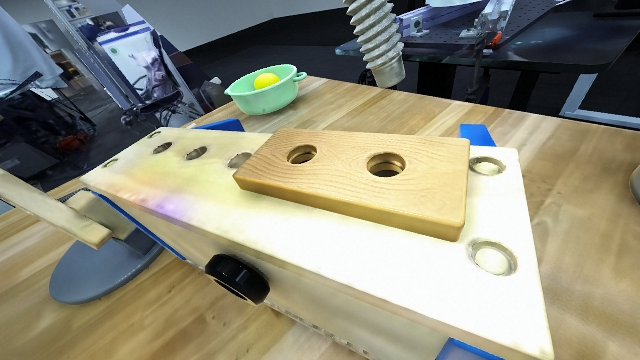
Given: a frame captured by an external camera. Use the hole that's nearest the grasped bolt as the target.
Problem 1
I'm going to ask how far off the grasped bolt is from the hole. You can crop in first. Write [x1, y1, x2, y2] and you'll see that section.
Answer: [270, 0, 530, 260]
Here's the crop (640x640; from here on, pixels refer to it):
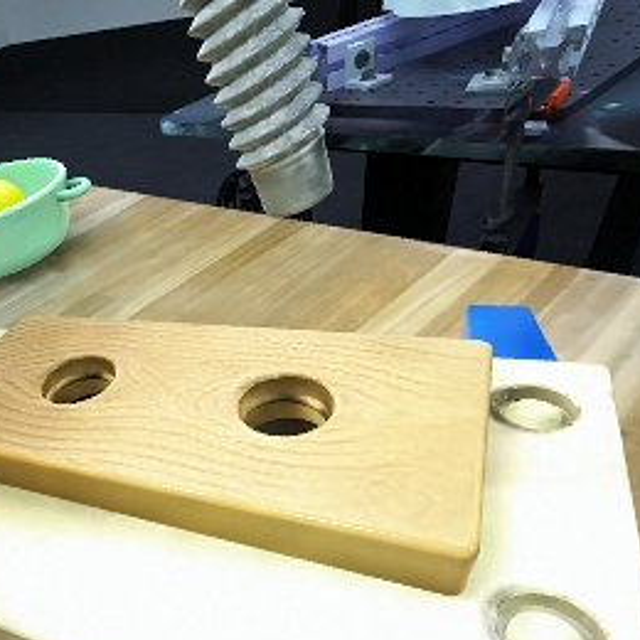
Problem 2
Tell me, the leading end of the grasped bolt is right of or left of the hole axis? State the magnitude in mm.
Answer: 3 mm right
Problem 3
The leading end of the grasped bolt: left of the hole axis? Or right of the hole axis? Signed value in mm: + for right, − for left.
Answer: 3
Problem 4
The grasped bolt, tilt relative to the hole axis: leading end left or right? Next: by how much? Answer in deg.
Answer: 15 deg right
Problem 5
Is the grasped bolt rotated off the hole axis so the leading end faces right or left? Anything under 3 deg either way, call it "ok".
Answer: Right
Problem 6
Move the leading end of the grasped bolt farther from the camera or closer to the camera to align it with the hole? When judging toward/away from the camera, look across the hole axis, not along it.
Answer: Closer
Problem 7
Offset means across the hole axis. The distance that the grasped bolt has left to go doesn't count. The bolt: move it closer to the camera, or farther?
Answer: Closer
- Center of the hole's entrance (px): (284, 403)
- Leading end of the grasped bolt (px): (300, 202)
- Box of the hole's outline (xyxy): [238, 375, 334, 435]
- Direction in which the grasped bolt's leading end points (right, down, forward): [0.46, 0.72, 0.52]
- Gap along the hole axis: 25 mm
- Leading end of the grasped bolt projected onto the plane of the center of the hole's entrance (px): (301, 365)
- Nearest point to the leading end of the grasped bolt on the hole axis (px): (278, 236)
